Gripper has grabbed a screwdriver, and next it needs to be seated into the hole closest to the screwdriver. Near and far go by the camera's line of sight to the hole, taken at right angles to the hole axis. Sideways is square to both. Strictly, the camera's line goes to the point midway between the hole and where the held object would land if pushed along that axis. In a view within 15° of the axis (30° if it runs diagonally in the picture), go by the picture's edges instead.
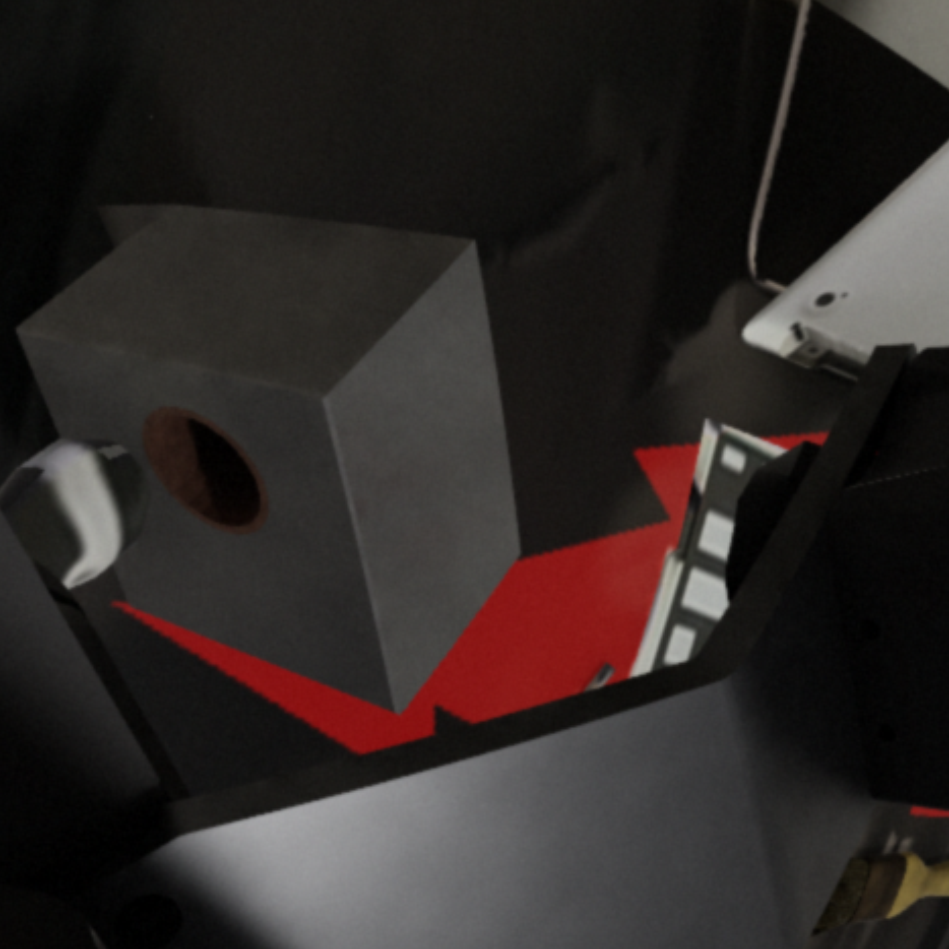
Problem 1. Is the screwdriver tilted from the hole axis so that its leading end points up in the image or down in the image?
down

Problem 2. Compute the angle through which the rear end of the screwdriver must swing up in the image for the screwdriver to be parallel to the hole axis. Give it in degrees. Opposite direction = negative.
-4

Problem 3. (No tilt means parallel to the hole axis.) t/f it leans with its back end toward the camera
true

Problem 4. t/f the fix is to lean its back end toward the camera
false

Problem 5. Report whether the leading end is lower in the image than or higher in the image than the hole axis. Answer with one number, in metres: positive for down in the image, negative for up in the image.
-0.0091

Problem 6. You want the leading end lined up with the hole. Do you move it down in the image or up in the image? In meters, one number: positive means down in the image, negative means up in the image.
0.0091
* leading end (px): [116, 476]
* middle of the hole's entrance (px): [204, 472]
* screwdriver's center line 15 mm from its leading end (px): [49, 527]
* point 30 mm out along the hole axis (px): [82, 592]
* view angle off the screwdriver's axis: 56°
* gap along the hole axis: 0.0125 m
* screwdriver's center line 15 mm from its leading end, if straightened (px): [52, 537]
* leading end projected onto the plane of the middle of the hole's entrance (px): [165, 429]
